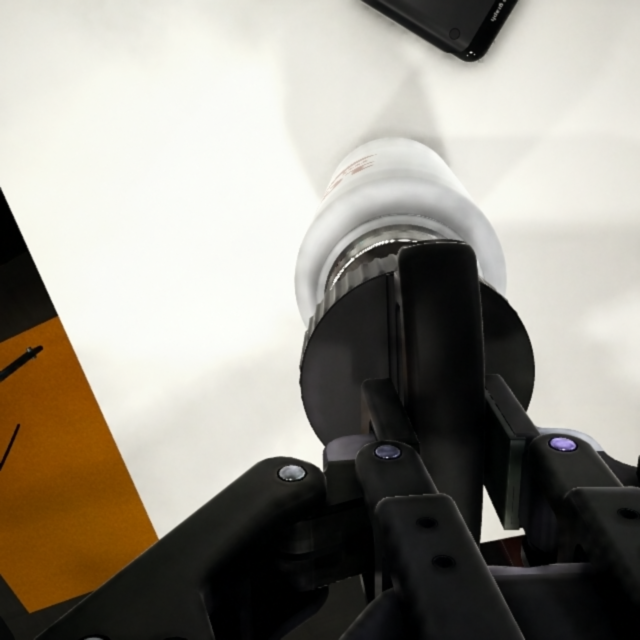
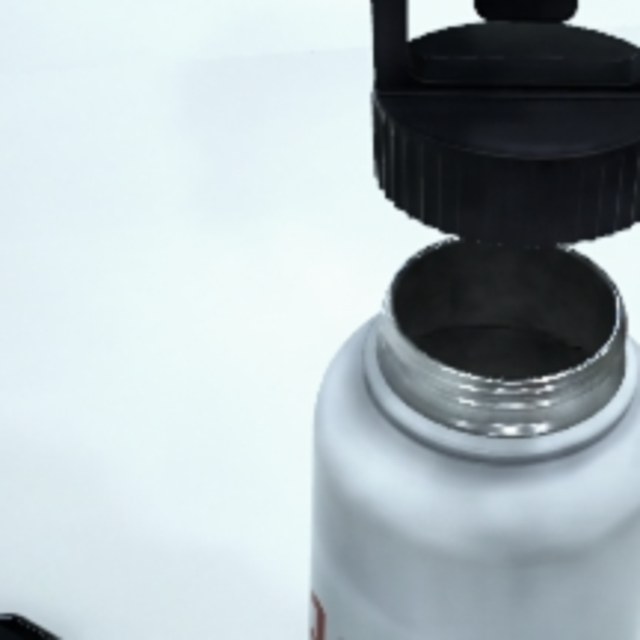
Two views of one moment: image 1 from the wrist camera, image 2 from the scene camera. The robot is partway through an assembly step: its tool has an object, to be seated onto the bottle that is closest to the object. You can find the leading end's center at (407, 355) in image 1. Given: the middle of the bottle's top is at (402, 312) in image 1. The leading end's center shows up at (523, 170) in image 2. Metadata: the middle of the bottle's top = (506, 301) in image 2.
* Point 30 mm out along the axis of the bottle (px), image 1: (405, 342)
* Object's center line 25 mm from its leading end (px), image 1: (419, 386)
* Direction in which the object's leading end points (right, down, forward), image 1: [-0.01, -0.31, 0.95]
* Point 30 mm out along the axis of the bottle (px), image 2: (515, 200)
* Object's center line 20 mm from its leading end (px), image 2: (526, 92)
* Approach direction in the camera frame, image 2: [-0.08, 0.85, 0.52]
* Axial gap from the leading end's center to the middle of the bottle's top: 38.2 mm
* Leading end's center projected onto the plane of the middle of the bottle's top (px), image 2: (511, 300)
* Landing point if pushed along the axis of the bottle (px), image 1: (403, 315)
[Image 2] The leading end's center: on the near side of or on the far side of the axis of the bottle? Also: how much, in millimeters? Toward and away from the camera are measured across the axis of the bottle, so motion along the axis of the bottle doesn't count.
Far side, 0.6 mm
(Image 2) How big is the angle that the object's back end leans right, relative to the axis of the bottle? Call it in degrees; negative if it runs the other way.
-2
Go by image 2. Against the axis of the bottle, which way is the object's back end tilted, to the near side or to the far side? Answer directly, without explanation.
Far side
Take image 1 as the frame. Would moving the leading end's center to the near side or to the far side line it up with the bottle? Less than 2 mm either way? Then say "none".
none
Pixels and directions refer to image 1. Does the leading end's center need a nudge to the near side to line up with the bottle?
Yes
